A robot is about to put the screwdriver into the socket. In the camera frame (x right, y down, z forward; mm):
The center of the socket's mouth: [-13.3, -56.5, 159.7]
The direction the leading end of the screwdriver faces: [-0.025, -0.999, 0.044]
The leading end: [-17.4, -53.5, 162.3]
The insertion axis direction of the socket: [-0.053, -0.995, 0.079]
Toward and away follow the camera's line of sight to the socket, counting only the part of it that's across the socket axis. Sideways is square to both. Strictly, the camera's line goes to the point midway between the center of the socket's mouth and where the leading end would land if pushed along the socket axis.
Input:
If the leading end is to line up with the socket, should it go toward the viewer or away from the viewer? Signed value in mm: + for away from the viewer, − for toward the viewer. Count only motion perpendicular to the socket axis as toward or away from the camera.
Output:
-3.2
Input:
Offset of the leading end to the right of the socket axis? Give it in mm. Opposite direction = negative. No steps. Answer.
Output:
-4.0
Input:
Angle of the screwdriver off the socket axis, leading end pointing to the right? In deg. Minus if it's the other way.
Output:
1
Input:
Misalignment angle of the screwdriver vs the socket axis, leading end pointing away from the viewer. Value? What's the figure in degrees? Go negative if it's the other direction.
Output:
-2
